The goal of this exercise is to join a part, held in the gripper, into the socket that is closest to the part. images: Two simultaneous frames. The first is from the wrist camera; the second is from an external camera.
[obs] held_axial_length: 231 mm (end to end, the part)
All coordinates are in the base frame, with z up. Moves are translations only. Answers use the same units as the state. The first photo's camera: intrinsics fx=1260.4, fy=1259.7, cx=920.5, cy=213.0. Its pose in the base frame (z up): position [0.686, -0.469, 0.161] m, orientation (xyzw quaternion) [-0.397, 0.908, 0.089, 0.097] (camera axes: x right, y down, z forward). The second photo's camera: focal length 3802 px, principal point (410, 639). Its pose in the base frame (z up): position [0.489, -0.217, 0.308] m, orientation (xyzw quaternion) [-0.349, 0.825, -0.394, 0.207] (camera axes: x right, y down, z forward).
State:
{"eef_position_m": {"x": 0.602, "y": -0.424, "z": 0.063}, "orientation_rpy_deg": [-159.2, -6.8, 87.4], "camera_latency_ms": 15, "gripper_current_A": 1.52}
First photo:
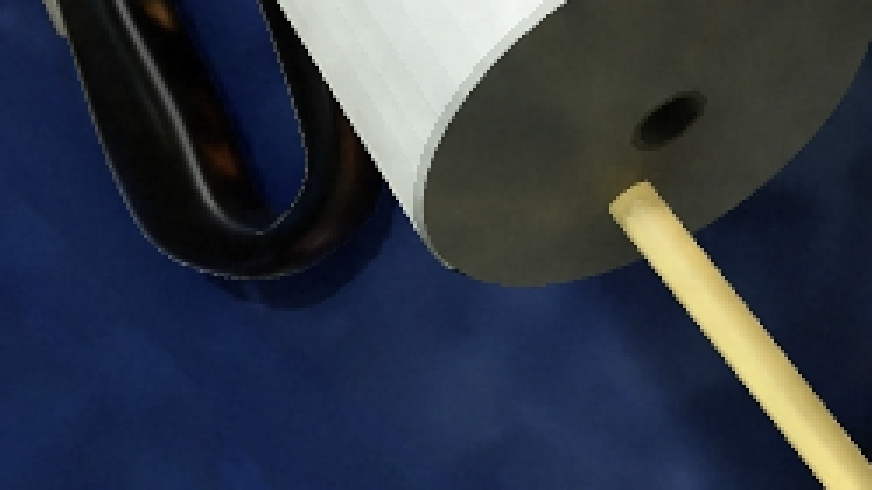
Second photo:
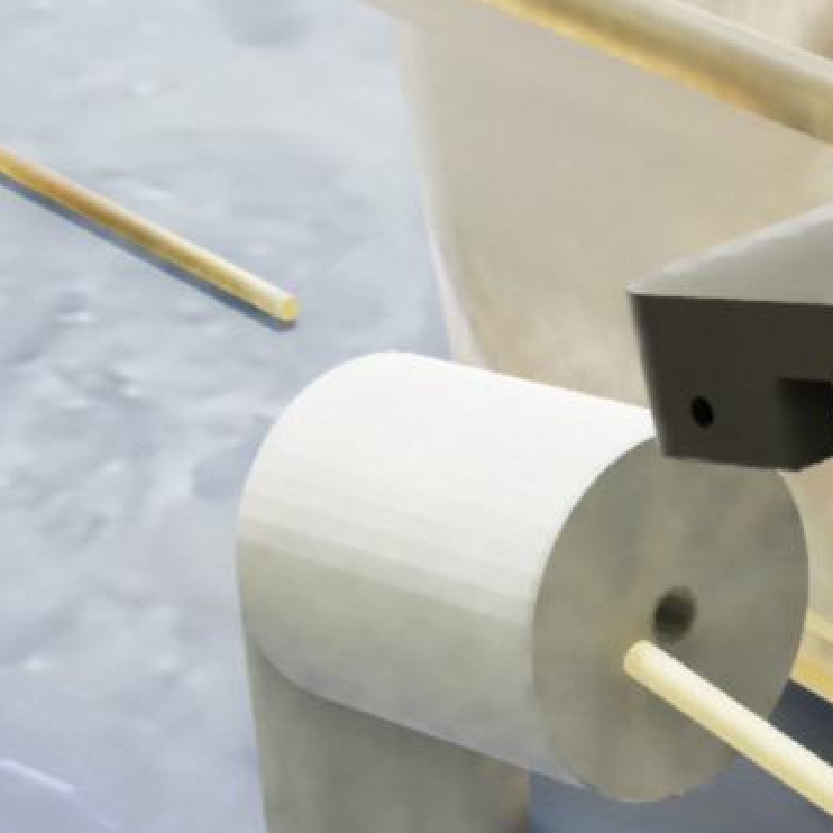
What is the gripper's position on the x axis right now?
0.602 m
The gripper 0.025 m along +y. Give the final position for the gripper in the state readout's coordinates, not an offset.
{"x": 0.602, "y": -0.399, "z": 0.063}
